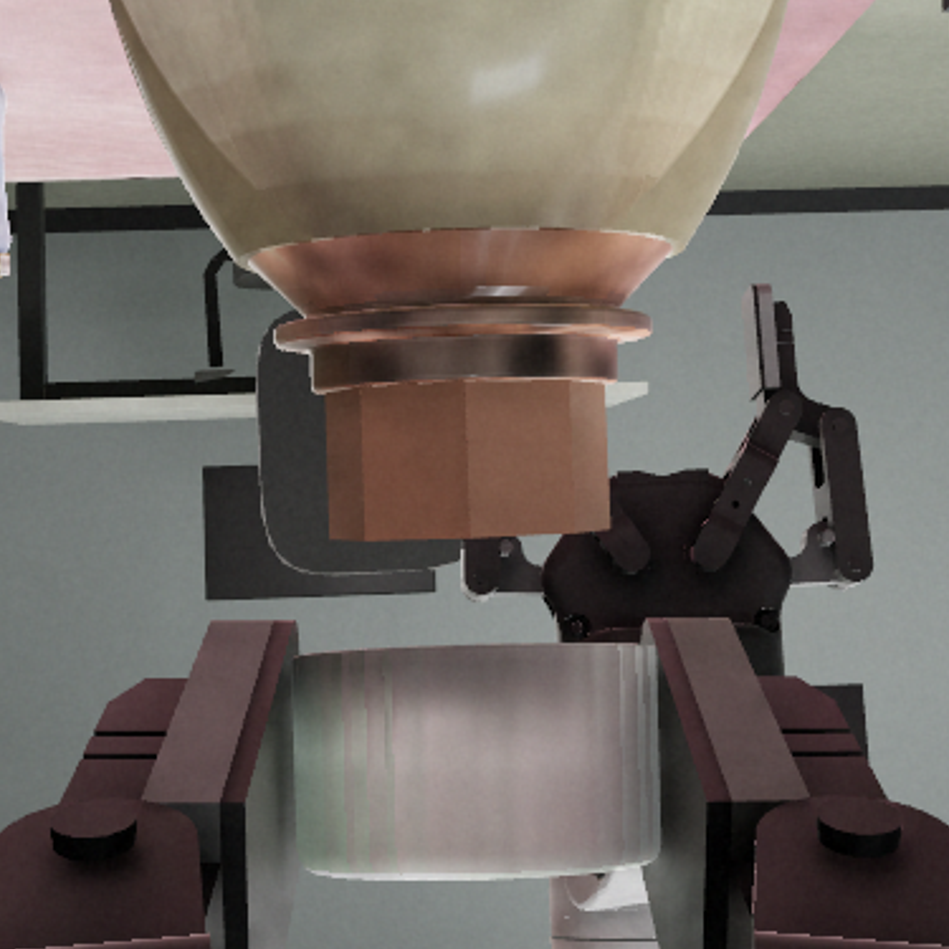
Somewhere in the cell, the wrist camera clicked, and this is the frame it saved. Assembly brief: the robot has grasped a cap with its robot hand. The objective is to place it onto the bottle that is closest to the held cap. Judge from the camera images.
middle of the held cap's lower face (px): [475, 652]
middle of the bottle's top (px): [470, 534]
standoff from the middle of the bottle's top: 8.9 mm
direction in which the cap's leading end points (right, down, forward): [-0.03, -0.98, 0.19]
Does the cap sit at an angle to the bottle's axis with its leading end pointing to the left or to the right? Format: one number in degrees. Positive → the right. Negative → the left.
0
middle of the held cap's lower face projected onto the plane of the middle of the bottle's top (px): [471, 538]
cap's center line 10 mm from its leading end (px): [478, 782]
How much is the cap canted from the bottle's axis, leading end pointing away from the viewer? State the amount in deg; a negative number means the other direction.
7
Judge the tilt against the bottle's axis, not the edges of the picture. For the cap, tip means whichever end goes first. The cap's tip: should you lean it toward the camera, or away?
toward
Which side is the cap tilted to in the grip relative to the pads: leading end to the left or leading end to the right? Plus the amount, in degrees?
1 deg left
